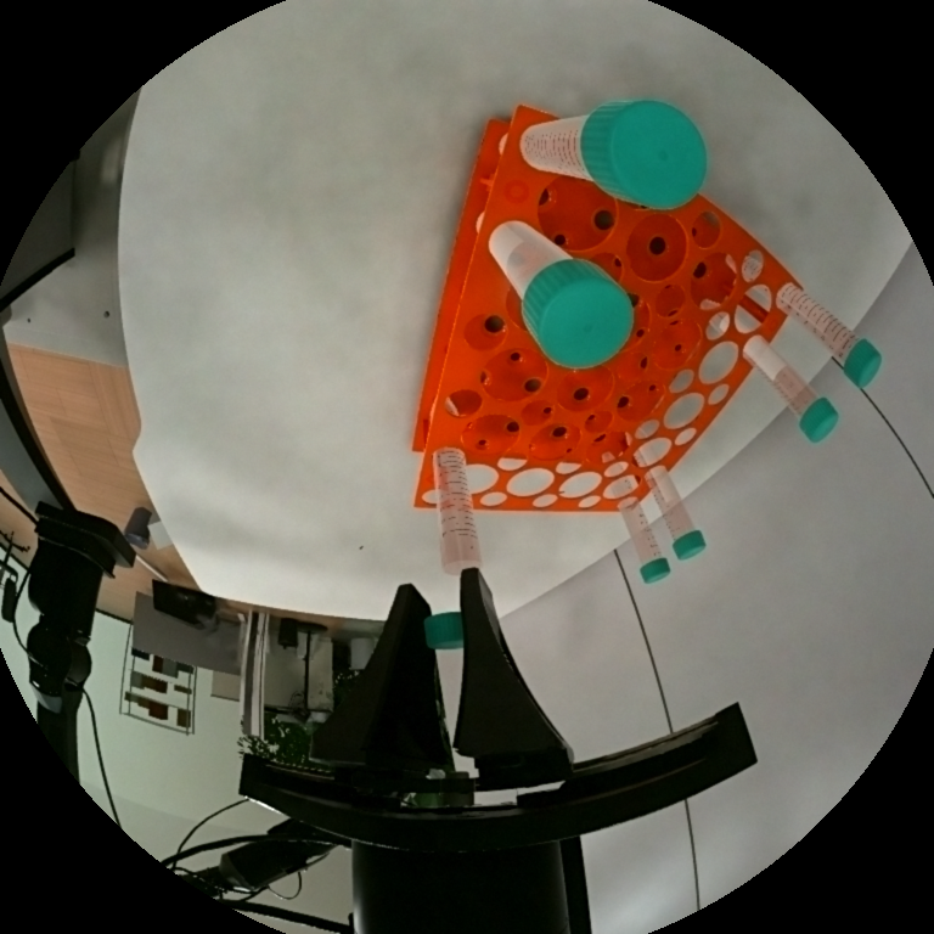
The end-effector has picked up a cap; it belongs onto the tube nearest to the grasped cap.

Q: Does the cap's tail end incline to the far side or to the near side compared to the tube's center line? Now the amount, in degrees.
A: near side, 1°
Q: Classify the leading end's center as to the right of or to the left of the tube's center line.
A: left
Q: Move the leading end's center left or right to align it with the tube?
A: right
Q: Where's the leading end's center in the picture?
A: (451, 619)
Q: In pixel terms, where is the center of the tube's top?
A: (462, 568)
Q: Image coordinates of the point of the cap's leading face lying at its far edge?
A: (452, 625)
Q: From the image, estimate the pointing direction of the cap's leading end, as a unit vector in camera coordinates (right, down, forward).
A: [-0.12, -0.76, 0.64]
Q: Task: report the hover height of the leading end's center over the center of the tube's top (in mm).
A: 21 mm
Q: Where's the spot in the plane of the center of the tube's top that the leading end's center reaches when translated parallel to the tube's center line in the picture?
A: (446, 569)
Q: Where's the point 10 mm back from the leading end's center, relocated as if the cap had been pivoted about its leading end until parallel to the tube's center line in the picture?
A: (453, 643)
